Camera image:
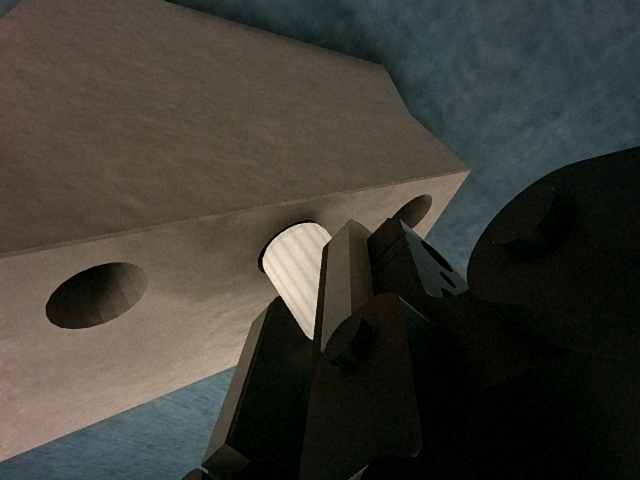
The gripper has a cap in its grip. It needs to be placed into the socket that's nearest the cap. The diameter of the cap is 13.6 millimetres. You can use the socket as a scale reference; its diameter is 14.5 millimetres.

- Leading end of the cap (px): (291, 244)
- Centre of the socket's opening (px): (290, 247)
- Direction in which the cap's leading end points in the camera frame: [-0.52, -0.71, 0.47]
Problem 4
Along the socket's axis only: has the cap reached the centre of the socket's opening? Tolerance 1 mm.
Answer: Yes
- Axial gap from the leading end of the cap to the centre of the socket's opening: 0 mm
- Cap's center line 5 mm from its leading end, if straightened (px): (305, 263)
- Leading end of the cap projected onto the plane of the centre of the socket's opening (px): (290, 243)
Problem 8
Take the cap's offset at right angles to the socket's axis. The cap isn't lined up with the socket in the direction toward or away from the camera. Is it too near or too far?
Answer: Too near
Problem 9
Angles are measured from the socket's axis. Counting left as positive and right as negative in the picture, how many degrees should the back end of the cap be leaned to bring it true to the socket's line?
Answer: -2°
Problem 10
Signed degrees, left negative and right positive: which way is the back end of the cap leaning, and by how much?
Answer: -2°
